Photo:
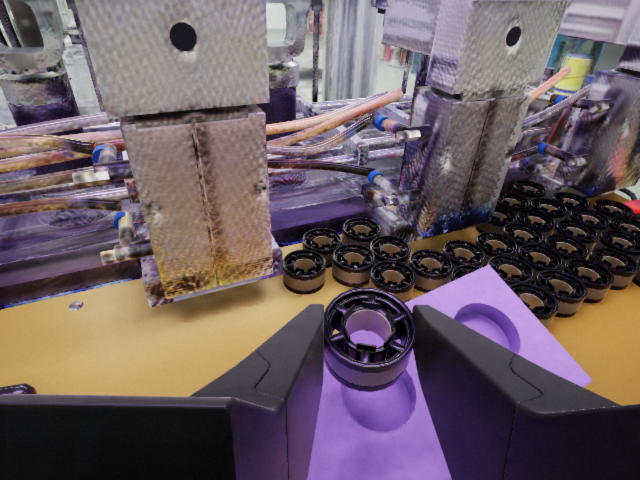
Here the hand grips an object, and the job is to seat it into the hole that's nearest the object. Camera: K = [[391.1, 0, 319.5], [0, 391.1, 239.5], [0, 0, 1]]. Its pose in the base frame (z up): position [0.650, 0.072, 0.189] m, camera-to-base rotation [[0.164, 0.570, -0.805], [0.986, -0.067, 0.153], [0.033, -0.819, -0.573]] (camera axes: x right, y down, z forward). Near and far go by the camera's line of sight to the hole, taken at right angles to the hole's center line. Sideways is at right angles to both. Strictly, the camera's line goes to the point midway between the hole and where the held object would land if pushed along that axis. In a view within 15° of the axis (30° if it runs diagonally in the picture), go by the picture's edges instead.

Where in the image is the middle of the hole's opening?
(378, 390)
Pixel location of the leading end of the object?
(365, 349)
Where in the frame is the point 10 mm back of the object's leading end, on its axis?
(367, 331)
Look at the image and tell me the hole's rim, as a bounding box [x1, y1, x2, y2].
[340, 353, 416, 432]
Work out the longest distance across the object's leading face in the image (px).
88
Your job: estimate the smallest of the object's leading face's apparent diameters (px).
77
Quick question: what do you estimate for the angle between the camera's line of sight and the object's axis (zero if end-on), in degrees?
30
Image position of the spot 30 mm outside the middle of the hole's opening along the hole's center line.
(398, 359)
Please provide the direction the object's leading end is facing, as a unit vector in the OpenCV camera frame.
[0.01, 0.71, 0.71]
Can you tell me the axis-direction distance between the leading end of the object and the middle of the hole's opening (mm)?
29.3
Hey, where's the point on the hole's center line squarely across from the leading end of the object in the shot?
(398, 360)
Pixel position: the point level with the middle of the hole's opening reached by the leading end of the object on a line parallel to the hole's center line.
(351, 381)
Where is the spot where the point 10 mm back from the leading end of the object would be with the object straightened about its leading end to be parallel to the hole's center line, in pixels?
(371, 335)
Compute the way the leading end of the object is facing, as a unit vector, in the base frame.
[-0.16, 0.07, -0.98]
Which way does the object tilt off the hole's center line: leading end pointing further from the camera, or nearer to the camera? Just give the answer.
nearer
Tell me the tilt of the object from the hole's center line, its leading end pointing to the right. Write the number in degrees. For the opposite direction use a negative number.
8
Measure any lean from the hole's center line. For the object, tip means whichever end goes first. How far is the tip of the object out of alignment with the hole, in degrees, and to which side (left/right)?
8 degrees, right
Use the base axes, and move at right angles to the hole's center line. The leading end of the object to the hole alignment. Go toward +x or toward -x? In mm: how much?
4.3 mm +x
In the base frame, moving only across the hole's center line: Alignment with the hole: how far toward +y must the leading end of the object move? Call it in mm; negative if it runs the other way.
9.1
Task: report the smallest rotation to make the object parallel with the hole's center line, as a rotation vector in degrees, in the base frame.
[-4, 8, 1]
